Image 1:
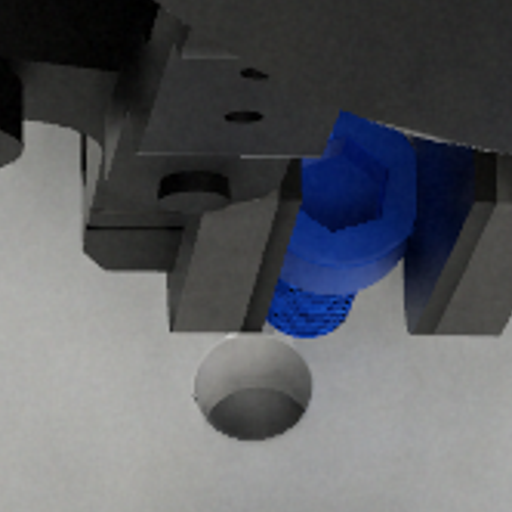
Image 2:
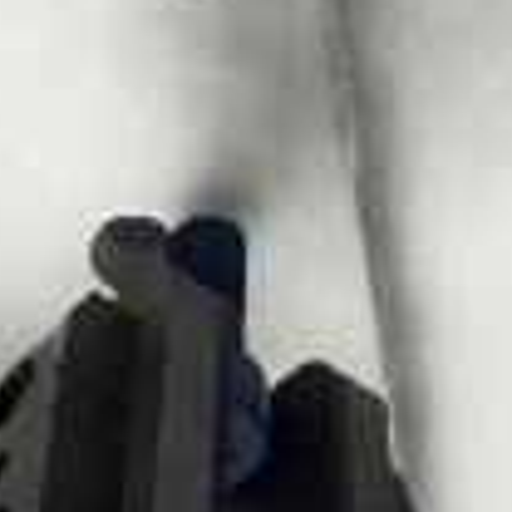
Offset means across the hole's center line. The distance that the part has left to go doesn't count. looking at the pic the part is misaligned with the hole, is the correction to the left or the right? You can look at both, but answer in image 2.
to the left

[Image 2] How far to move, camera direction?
3 mm away from the camera.

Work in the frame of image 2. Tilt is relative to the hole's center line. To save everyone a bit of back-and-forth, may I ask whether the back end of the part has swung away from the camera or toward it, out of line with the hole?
Away

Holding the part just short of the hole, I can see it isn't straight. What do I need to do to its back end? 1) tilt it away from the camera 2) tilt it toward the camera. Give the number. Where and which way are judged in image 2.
2

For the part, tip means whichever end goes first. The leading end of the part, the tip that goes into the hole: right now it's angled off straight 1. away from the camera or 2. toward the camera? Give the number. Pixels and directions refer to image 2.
2
